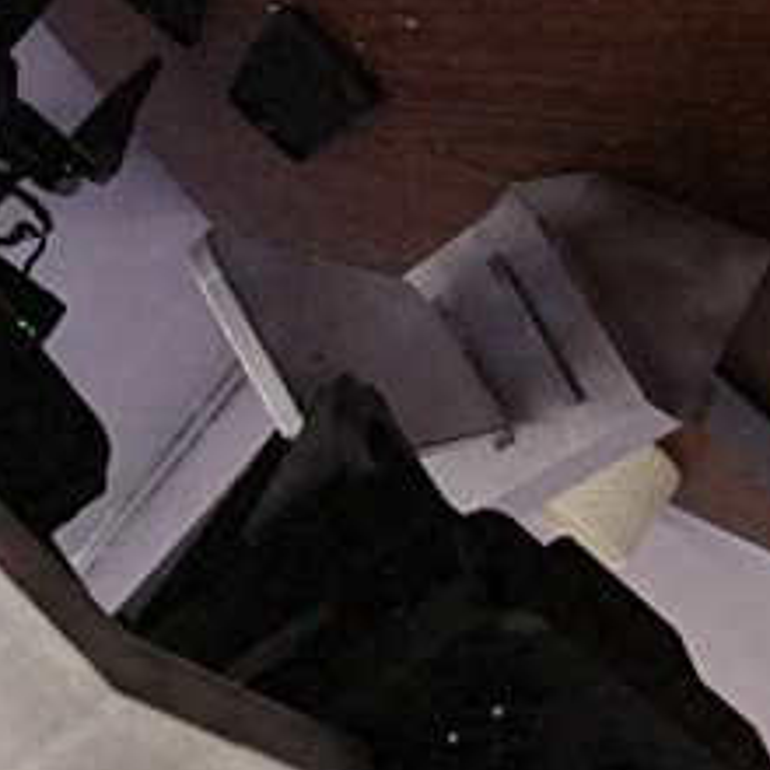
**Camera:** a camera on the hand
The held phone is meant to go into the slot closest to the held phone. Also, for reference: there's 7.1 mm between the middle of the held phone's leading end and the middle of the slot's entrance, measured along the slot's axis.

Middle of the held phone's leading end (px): (455, 356)
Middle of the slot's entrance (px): (468, 368)
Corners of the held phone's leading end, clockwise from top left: (410, 305), (424, 294), (504, 412), (489, 423)
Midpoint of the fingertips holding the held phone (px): (332, 413)
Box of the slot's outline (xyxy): [426, 292, 516, 453]
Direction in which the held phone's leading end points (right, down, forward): [0.42, 0.16, 0.89]
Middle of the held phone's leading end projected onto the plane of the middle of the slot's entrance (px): (463, 360)
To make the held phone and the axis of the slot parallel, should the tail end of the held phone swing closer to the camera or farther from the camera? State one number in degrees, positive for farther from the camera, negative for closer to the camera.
13
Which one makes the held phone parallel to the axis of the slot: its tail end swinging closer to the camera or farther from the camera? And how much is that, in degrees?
Farther, 13 degrees
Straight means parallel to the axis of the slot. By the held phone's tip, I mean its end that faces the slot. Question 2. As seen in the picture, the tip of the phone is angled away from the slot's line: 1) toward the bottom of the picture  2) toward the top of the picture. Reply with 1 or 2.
2
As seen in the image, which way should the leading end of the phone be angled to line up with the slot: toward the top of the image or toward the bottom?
bottom
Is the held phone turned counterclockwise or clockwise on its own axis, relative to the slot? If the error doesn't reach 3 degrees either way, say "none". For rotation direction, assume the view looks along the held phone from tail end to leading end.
Counterclockwise
